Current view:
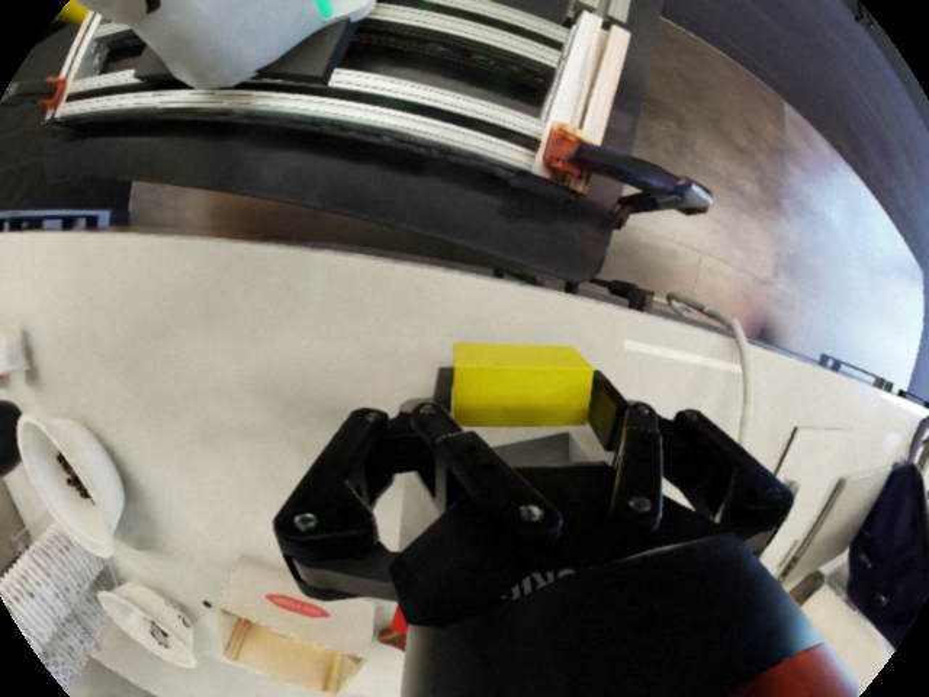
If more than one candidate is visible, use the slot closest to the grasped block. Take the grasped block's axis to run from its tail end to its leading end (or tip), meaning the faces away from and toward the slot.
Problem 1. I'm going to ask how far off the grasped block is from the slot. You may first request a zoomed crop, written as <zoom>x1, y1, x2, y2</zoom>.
<zoom>400, 300, 630, 530</zoom>
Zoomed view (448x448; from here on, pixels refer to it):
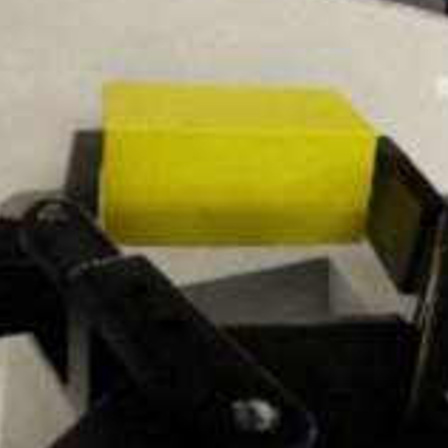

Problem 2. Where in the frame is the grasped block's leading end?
[227, 217]

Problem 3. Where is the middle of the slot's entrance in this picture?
[235, 306]

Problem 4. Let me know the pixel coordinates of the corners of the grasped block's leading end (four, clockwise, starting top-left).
[102, 188], [330, 191], [363, 247], [100, 247]

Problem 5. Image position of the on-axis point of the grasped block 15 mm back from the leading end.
[233, 161]

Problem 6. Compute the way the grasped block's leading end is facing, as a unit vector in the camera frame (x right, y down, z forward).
[-0.04, 0.94, 0.33]

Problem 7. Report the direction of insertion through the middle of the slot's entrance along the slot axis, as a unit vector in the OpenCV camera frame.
[0.15, 0.95, 0.28]

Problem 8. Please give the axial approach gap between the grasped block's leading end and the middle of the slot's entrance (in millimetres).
26.2

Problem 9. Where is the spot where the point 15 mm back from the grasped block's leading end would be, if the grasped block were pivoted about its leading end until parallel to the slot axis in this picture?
[221, 161]

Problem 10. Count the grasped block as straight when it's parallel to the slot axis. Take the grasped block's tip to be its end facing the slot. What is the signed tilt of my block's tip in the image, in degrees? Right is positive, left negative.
-11°

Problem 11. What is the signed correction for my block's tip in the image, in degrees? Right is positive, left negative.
11°

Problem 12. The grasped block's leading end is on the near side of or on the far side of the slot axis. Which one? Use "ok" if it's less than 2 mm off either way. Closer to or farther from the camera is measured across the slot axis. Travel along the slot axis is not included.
ok

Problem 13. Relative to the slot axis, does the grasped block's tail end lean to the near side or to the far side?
near side

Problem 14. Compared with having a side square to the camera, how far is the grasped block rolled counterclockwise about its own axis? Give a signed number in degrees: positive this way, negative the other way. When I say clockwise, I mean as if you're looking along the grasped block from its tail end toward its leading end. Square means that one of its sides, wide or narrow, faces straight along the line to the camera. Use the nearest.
12

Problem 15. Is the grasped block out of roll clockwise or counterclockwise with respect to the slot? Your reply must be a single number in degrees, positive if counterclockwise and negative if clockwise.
-4

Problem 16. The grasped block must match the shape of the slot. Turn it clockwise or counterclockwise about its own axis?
counterclockwise

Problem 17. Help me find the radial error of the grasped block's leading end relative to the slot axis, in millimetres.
0.1
